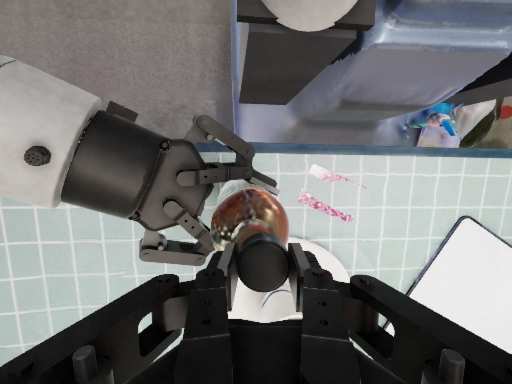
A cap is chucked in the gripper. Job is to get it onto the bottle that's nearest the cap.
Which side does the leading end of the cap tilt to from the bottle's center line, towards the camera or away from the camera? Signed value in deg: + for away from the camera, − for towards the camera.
+4
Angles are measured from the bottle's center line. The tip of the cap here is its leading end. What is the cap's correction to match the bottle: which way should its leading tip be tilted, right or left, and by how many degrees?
Left, 5 degrees
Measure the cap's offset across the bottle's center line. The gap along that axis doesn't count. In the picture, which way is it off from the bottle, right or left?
right
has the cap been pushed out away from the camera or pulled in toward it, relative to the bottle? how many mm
pushed out away from the camera, 4.5 mm
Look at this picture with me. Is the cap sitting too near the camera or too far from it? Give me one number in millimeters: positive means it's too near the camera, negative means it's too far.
-4.5 mm
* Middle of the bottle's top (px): [255, 249]
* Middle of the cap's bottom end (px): [263, 257]
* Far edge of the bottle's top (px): [260, 267]
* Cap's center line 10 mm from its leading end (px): [263, 263]
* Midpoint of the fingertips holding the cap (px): [263, 262]
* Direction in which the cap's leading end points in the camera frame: [0.01, -0.10, 1.00]
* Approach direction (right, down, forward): [-0.10, -0.14, 0.99]
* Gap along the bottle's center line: 4.4 mm
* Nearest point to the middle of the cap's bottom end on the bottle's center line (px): [256, 251]
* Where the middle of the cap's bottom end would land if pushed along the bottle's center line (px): [262, 254]
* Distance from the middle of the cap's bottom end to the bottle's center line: 5.5 mm
